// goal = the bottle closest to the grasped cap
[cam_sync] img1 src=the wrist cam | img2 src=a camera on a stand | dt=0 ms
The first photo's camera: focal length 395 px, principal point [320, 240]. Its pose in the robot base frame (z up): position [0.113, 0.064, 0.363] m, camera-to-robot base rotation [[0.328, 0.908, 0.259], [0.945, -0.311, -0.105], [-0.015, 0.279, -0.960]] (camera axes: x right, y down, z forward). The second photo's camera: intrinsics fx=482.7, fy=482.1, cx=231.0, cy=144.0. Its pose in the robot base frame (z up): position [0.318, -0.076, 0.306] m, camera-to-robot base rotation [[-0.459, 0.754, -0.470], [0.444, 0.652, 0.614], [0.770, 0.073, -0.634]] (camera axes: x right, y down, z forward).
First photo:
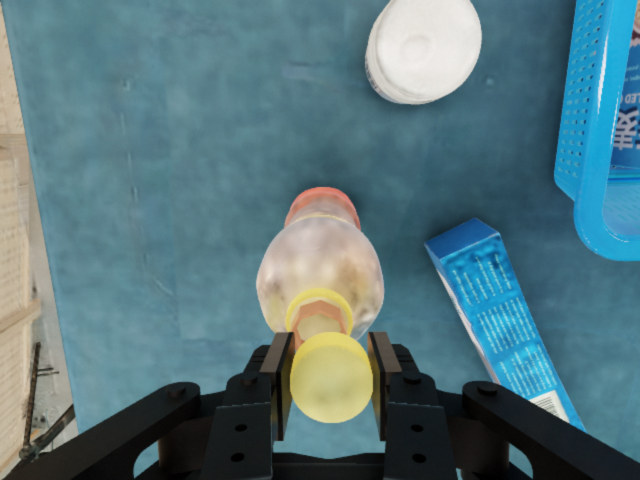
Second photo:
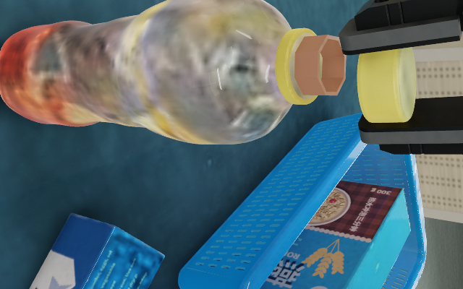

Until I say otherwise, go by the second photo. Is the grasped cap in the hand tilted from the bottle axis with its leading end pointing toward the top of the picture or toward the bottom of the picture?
Down
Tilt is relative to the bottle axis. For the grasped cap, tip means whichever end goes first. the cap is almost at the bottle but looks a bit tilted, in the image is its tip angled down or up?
its tip is angled down.
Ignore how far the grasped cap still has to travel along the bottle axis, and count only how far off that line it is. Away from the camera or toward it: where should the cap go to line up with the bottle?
Away from it
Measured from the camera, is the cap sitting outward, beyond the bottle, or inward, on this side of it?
Inward
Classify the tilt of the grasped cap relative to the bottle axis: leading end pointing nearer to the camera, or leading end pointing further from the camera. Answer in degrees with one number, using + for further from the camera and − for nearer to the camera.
-8
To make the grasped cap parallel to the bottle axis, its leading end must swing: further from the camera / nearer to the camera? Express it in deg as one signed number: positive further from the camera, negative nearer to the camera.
8
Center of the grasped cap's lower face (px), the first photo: [330, 367]
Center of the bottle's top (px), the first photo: [318, 336]
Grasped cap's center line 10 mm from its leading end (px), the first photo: [331, 380]
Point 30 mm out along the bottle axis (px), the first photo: [317, 381]
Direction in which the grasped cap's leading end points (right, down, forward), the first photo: [0.01, -0.13, 0.99]
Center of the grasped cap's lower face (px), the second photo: [368, 82]
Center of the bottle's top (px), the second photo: [332, 65]
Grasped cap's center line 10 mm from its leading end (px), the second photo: [397, 80]
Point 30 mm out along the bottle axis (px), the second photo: [411, 63]
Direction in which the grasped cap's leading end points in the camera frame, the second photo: [-0.85, 0.00, 0.53]
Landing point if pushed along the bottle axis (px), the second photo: [329, 82]
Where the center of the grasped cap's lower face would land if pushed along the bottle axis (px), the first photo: [330, 345]
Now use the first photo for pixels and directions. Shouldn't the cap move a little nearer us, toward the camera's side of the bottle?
Yes
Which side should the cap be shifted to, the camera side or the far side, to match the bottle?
The camera side, 4.3 mm.
